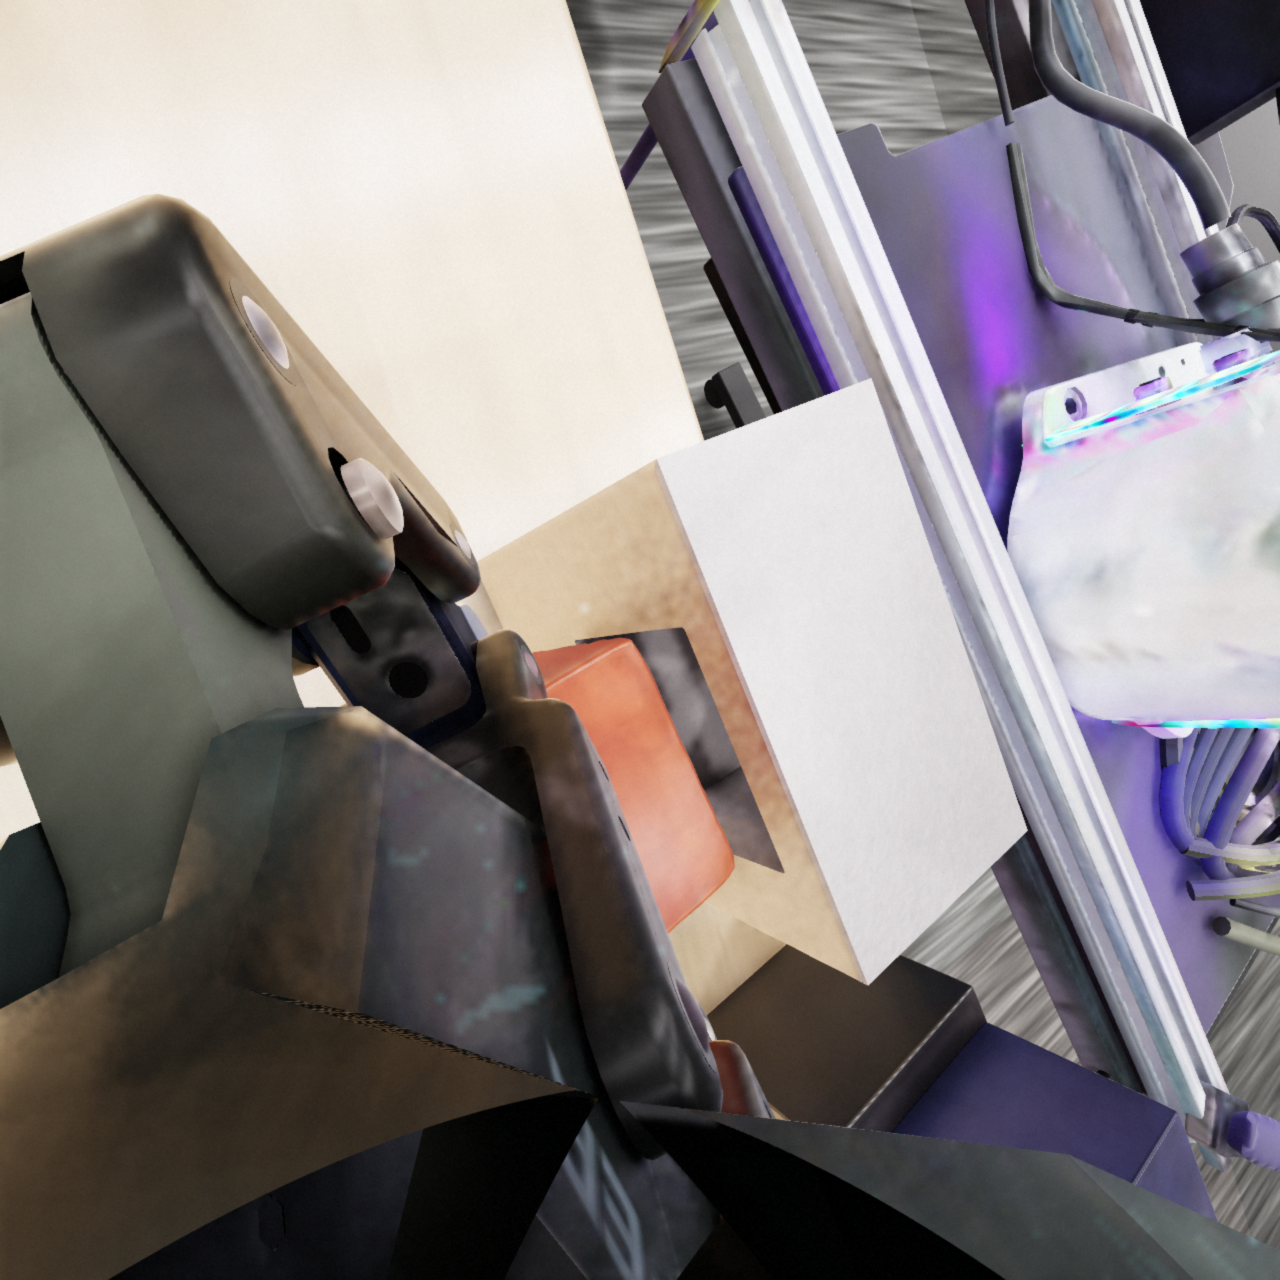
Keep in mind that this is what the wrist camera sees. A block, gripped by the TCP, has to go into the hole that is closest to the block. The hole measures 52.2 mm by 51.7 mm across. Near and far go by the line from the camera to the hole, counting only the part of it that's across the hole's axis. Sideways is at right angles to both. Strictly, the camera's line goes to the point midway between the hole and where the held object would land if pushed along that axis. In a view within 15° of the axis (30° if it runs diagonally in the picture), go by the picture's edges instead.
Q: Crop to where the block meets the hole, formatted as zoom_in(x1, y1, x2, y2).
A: zoom_in(410, 490, 860, 940)
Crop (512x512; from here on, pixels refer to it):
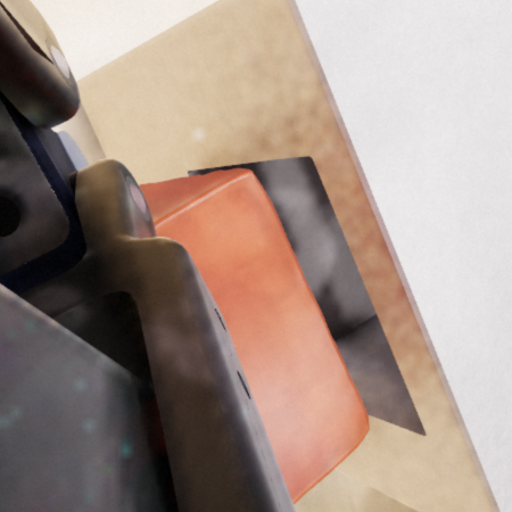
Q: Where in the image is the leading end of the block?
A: (241, 294)
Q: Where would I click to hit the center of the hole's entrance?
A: (292, 287)
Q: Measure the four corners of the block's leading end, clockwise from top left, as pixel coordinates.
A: (131, 184), (256, 162), (379, 430), (231, 388)
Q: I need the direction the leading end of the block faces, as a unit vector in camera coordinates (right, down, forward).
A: [0.74, -0.43, 0.51]
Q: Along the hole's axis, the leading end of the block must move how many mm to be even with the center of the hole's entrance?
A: 9 mm
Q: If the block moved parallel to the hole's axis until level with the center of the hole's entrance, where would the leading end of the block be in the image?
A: (281, 270)
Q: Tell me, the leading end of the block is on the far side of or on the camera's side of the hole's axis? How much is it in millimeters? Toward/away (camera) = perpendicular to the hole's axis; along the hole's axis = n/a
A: 0 mm
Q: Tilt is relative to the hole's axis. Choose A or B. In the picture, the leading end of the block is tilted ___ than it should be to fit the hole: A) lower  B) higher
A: B
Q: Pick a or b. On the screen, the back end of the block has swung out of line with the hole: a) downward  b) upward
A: a
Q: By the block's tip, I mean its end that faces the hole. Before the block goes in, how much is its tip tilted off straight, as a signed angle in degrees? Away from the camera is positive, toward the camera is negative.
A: +4°
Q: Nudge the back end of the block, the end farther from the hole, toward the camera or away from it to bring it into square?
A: Away from it
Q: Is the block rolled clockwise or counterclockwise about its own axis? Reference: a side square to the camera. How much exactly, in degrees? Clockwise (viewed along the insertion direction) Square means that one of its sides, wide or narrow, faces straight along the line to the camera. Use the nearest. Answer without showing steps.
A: 19° clockwise
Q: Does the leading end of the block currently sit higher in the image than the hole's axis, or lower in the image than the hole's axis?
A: Higher
